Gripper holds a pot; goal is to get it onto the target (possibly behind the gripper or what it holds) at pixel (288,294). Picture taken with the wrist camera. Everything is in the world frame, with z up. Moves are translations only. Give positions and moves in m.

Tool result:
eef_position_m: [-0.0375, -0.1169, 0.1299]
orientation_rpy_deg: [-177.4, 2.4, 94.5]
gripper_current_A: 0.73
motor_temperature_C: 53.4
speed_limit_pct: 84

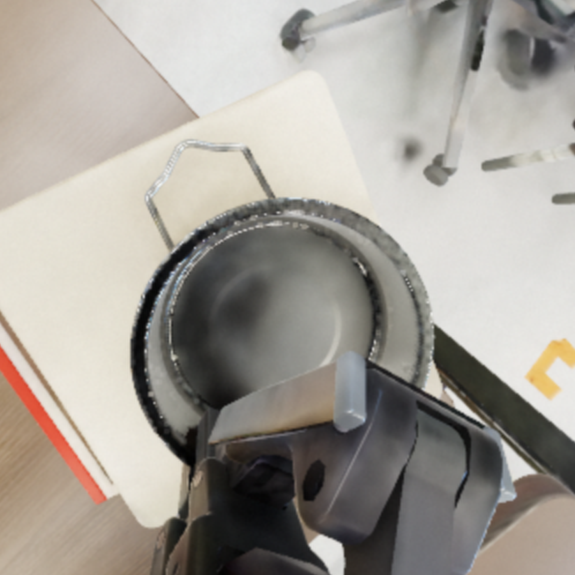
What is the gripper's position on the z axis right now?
0.1299 m
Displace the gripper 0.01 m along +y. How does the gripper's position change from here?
[0.0000, 0.0100, 0.0000]
